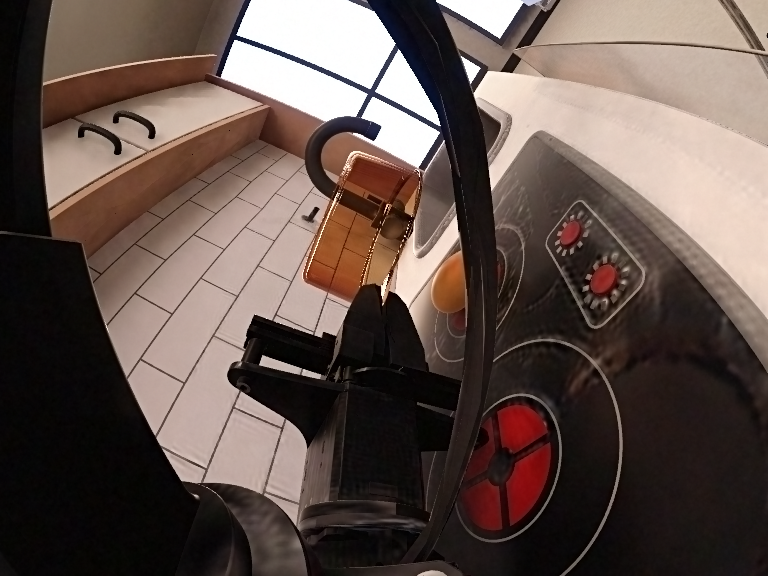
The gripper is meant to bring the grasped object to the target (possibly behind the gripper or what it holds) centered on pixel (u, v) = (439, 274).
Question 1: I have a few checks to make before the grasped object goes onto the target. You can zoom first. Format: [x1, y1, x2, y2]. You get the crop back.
[290, 130, 500, 340]
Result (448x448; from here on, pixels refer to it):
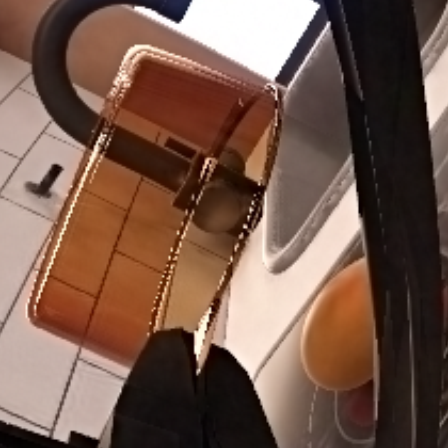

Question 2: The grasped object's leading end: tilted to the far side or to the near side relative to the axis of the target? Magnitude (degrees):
2° to the far side

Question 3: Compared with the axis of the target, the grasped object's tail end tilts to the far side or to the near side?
Near side

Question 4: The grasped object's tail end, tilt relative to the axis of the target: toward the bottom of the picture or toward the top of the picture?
Down

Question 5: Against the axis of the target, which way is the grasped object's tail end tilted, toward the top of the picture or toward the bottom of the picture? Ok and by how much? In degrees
5° down

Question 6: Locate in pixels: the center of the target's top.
(318, 307)

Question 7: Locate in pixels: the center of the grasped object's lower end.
(210, 233)

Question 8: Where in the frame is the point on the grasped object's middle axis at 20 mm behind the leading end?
(140, 205)

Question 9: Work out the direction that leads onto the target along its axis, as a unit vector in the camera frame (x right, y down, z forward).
[0.88, 0.42, 0.21]

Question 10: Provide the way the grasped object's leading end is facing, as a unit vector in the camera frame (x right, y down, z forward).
[0.91, 0.34, 0.23]

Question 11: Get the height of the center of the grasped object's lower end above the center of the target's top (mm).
36.1

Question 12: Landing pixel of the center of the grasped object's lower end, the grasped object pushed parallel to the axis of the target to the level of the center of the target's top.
(326, 292)
